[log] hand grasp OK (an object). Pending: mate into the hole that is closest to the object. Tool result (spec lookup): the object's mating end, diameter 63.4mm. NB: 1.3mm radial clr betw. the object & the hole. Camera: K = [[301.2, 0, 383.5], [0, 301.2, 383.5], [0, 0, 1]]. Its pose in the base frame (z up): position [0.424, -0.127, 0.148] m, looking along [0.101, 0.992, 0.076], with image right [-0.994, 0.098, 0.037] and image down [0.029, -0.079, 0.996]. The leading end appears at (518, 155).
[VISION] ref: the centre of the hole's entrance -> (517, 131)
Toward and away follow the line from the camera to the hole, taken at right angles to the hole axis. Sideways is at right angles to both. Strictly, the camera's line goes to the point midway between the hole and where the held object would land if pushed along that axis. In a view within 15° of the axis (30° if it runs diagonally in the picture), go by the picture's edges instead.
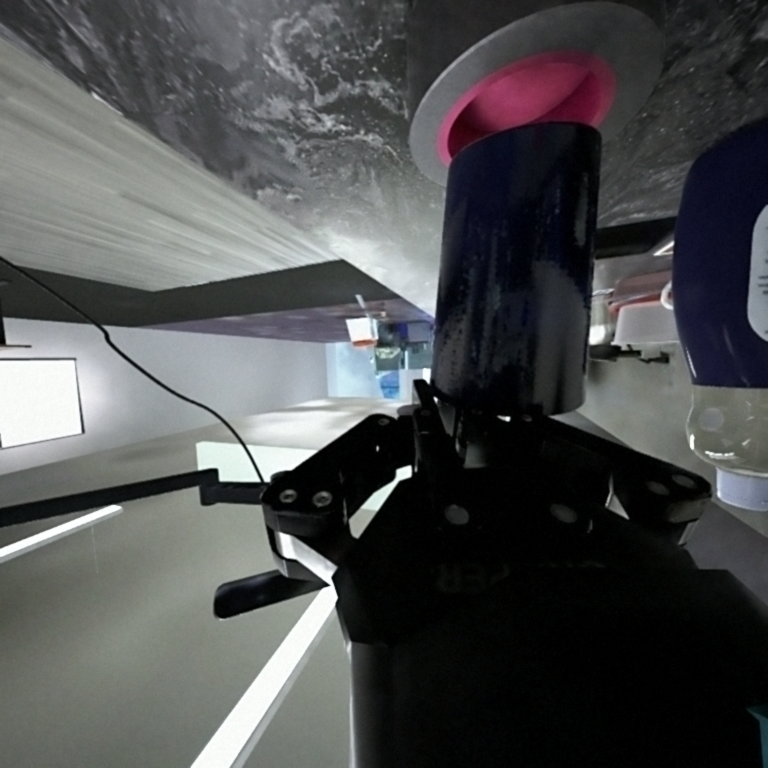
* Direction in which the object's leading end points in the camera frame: [-0.04, -0.96, -0.29]
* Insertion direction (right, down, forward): [-0.04, -1.00, -0.08]

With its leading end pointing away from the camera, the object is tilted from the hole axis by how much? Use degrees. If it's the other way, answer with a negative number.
-11.6

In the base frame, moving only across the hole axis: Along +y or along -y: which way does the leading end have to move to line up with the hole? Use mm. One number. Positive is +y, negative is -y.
16.0

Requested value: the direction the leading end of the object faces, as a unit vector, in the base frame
[-0.02, -0.22, -0.98]
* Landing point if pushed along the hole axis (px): (518, 104)

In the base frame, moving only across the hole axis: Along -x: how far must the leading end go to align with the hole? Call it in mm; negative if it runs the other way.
4.7
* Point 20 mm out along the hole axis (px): (517, 174)
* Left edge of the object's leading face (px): (450, 168)
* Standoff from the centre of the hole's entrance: 20.9 mm

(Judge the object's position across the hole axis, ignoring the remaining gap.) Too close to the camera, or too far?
Too close.

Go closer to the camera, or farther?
Farther.

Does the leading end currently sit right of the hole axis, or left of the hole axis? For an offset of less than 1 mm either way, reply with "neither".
neither

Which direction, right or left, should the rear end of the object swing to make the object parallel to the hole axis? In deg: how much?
Right, 5.0°
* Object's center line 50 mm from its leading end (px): (509, 277)

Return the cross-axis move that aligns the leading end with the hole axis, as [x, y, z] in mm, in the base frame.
[-4.7, 16.0, 0.0]

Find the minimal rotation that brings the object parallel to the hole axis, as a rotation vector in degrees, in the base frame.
[13, -1, 0]
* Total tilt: 12.6°
